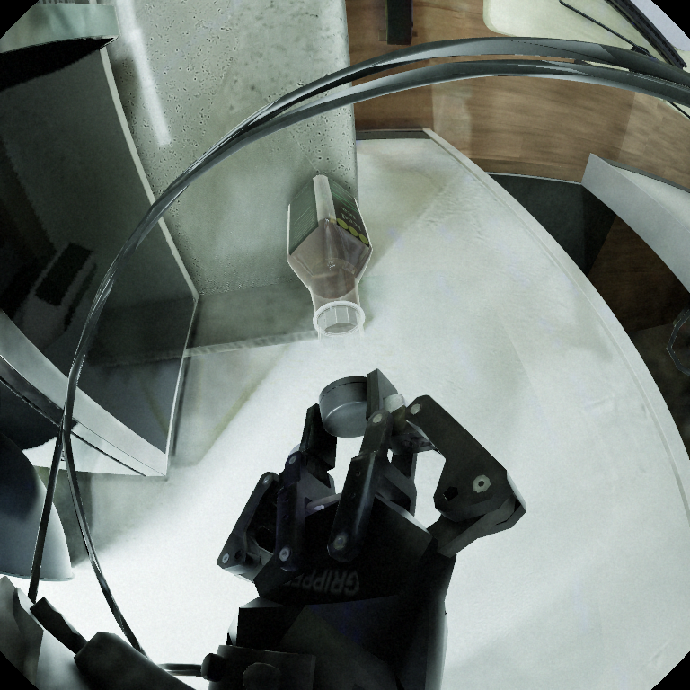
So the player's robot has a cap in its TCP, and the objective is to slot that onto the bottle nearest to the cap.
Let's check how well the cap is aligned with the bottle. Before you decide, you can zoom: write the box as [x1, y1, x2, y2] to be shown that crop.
[230, 260, 440, 470]
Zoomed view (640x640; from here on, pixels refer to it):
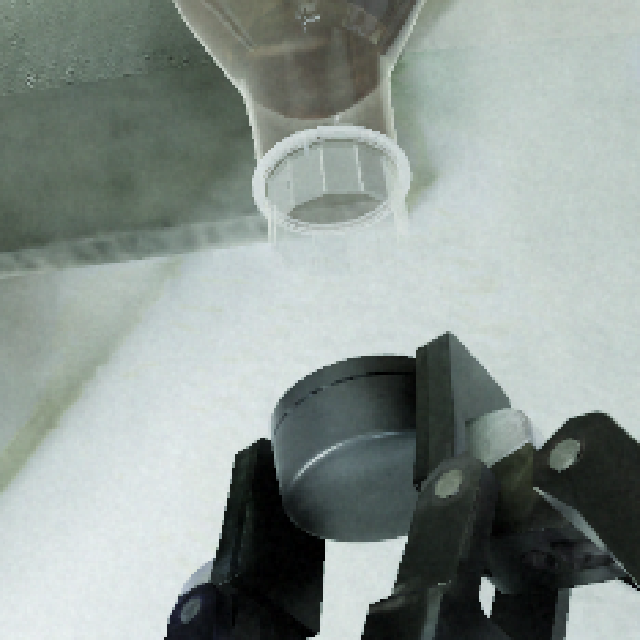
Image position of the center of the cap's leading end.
[365, 416]
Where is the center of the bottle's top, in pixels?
[339, 235]
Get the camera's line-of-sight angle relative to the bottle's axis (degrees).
51°
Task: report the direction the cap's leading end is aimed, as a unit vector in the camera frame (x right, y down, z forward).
[-0.17, -0.71, 0.69]
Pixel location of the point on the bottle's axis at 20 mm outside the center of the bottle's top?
[348, 304]
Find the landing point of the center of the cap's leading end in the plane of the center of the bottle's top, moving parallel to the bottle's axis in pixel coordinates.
[336, 205]
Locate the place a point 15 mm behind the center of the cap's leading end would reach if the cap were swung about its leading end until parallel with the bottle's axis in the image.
[375, 485]
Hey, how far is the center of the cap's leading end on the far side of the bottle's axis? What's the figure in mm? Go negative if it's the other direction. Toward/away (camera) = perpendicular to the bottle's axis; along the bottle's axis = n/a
-11
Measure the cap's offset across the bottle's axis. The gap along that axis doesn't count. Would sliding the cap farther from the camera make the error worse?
No
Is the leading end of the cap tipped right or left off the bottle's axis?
Left
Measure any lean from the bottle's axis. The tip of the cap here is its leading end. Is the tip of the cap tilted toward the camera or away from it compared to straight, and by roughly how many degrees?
Away from the camera, 6°
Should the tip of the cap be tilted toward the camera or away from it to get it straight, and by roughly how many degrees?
Toward the camera, 6°
